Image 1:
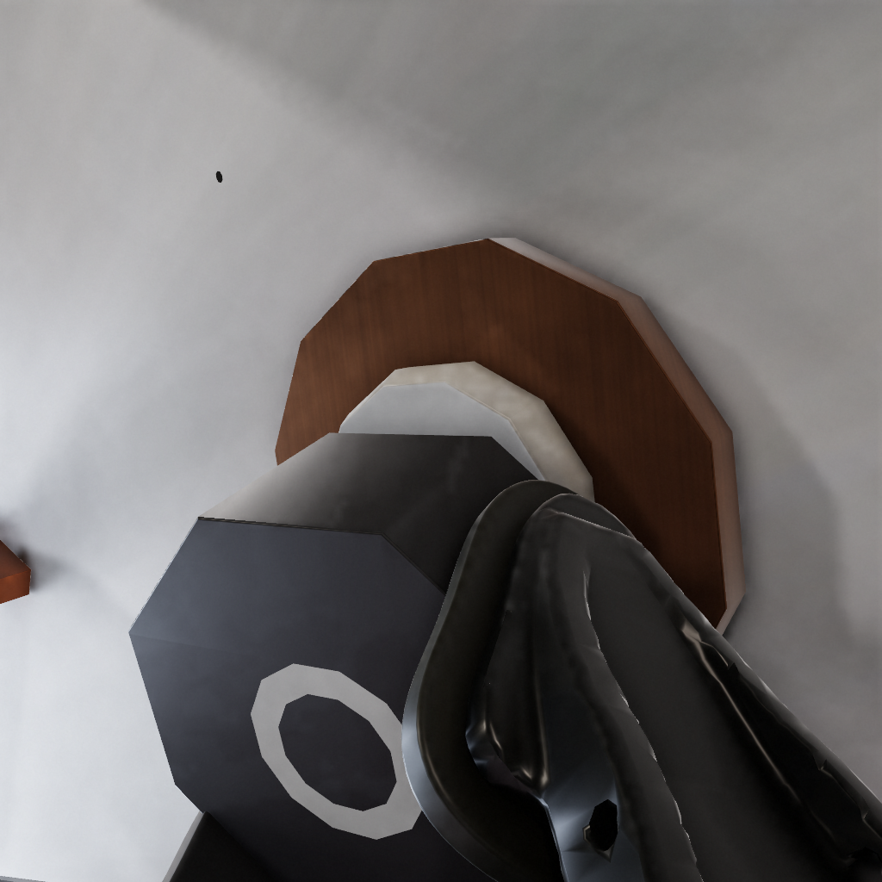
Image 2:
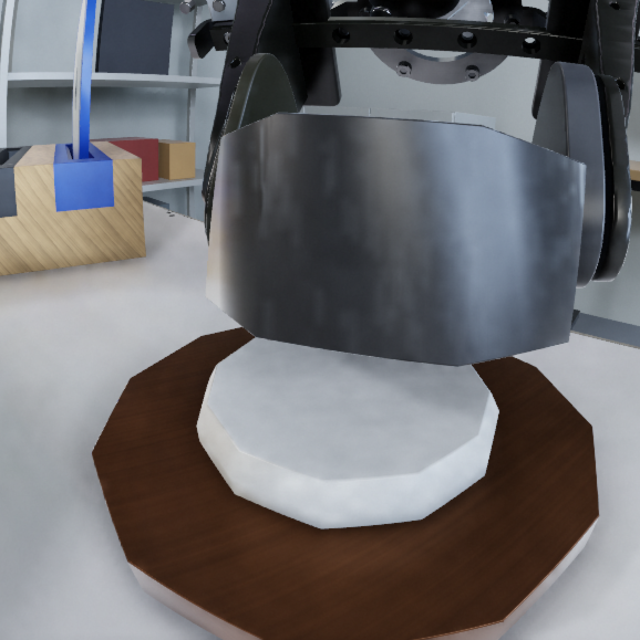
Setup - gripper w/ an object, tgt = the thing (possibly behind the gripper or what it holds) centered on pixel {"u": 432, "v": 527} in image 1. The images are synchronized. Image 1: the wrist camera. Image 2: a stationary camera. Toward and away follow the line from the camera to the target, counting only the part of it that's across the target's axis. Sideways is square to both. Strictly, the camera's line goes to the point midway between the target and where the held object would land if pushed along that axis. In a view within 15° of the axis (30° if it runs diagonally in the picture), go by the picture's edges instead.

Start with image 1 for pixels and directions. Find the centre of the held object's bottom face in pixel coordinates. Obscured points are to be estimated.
(440, 628)

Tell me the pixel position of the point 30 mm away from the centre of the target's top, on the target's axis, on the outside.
(287, 589)

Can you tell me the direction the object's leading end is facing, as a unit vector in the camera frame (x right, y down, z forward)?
[0.45, -0.36, 0.82]

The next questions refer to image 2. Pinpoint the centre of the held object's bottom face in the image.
(387, 312)

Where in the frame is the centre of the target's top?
(348, 382)

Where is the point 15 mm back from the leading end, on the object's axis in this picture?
(395, 229)

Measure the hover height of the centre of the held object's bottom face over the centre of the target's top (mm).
7.6

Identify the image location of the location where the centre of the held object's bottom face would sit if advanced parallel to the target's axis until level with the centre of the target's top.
(385, 348)

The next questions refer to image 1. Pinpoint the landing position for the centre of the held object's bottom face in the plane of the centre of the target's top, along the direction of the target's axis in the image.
(471, 610)

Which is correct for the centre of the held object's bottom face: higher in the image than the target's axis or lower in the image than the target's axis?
Lower

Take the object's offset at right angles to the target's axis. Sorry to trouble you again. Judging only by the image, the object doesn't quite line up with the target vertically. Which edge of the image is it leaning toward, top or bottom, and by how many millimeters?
Bottom, 13.8 mm

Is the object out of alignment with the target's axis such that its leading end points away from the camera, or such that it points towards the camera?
Away

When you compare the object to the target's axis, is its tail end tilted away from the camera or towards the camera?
Towards

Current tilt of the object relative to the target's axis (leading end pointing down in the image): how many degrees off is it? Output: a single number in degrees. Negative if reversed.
-13

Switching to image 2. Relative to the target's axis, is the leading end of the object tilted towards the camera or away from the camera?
Towards
